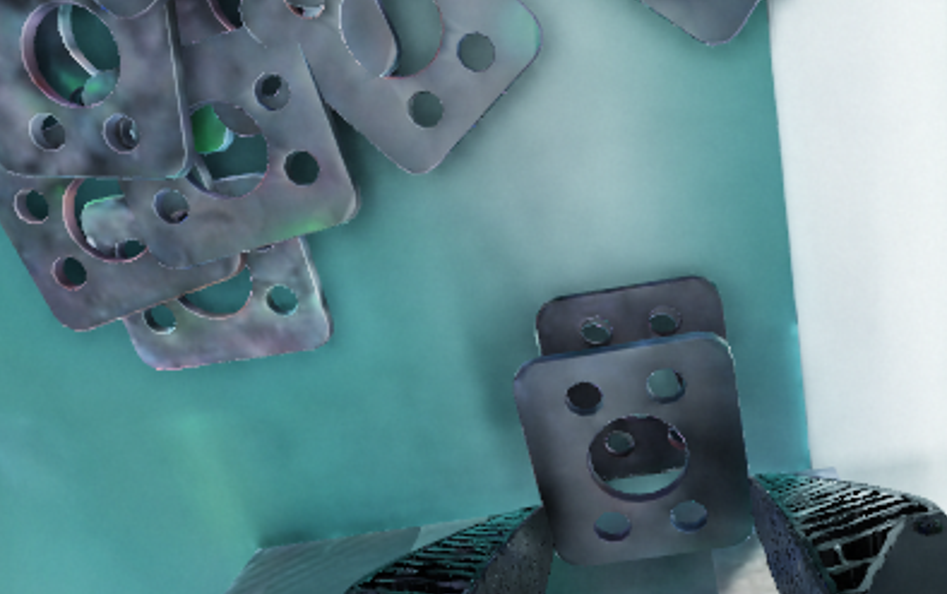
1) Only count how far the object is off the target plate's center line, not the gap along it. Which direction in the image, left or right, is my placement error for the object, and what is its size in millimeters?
Left, 1.1 mm
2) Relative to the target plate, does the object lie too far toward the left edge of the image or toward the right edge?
It lies too far toward the left edge.
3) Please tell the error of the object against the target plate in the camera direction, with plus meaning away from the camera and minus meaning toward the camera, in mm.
+3.1 mm
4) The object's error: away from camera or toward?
Away from the camera.
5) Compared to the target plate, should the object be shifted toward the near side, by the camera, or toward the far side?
Toward the near side, 3.1 mm.
